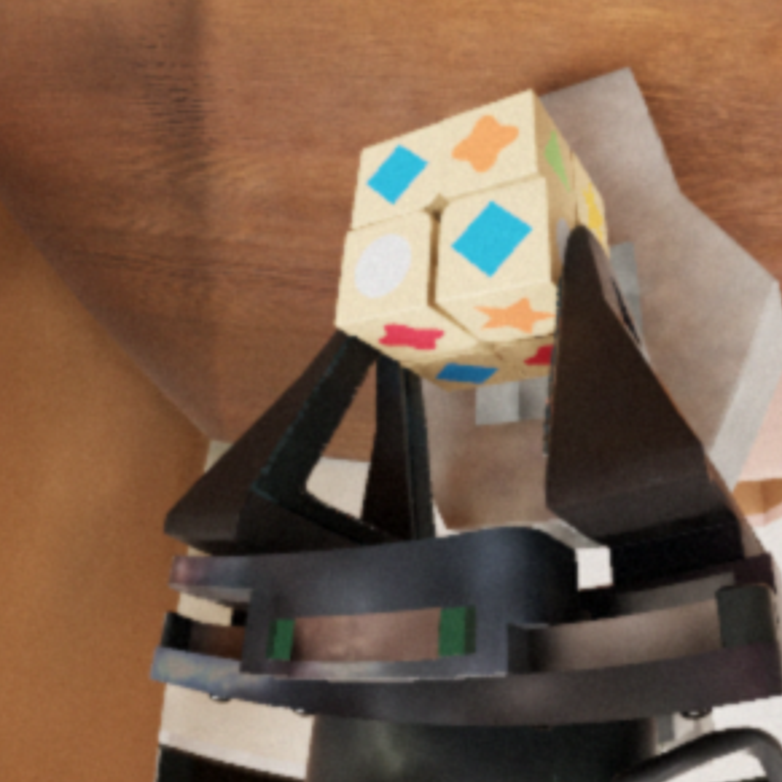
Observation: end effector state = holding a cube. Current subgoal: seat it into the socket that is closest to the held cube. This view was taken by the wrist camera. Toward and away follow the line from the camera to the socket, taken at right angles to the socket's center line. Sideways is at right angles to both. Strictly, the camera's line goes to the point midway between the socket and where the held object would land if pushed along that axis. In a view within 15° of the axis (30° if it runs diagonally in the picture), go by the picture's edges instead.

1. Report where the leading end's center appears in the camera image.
(527, 295)

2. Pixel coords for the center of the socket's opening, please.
(556, 332)

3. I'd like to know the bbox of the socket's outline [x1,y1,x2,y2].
[474, 239, 648, 426]

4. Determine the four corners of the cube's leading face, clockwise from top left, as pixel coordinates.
(451, 240), (602, 198), (621, 362), (447, 392)

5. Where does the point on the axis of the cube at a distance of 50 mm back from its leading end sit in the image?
(435, 204)

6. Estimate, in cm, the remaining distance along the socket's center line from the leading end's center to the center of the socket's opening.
2.0 cm

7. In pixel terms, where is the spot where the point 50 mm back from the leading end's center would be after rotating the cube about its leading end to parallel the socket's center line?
(435, 188)

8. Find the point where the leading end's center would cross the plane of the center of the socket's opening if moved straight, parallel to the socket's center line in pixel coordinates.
(554, 326)

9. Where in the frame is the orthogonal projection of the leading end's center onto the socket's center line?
(529, 302)

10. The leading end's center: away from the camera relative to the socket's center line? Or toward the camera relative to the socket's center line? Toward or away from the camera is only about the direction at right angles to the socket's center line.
away

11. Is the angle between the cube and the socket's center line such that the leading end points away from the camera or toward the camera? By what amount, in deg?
away, 4°

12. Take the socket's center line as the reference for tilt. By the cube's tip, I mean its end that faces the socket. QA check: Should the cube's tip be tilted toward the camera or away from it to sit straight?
The tip should be tilted 4° toward the camera.
